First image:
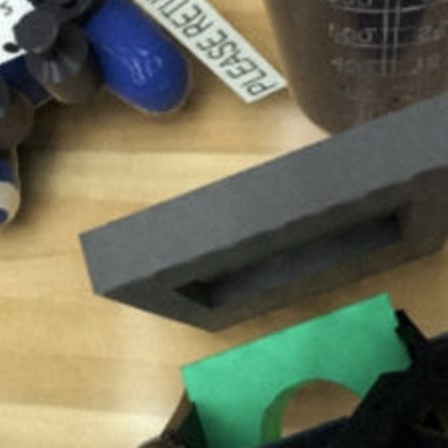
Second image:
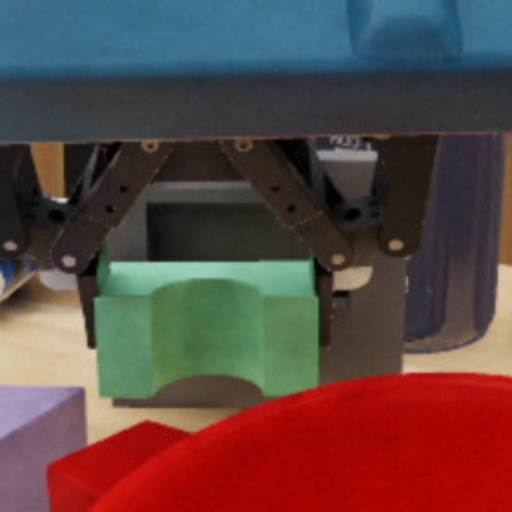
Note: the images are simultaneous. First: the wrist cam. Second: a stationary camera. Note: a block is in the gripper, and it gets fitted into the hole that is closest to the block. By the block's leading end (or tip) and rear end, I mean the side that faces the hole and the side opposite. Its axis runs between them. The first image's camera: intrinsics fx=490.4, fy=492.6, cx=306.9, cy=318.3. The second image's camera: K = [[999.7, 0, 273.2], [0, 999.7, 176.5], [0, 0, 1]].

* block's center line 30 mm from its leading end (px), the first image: [317, 414]
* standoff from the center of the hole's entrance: 20 mm
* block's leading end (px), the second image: [213, 308]
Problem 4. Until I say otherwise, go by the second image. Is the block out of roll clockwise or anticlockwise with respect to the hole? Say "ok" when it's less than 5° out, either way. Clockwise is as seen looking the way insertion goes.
ok
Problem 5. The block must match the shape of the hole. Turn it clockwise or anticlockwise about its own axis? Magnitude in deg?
clockwise, 0.8°
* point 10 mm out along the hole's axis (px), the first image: [308, 289]
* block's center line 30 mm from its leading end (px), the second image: [208, 340]
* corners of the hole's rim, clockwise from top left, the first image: [169, 289], [414, 198], [404, 239], [212, 309]
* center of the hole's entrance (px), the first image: [299, 262]
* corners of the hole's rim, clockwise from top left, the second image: [146, 201], [353, 203], [350, 307], [148, 305]
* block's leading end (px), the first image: [289, 334]
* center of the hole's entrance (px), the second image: [249, 255]
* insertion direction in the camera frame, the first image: [-0.32, -0.93, 0.17]
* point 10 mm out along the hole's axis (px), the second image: [248, 263]
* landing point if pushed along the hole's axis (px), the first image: [272, 283]
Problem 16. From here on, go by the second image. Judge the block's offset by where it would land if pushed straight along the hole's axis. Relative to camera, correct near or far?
Near
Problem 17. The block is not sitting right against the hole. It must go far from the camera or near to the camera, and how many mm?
Near to the camera, by 16 mm.
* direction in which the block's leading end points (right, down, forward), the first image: [-0.33, -0.93, 0.15]
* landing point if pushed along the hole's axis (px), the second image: [216, 290]
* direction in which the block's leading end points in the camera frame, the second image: [0.00, -0.23, 0.97]
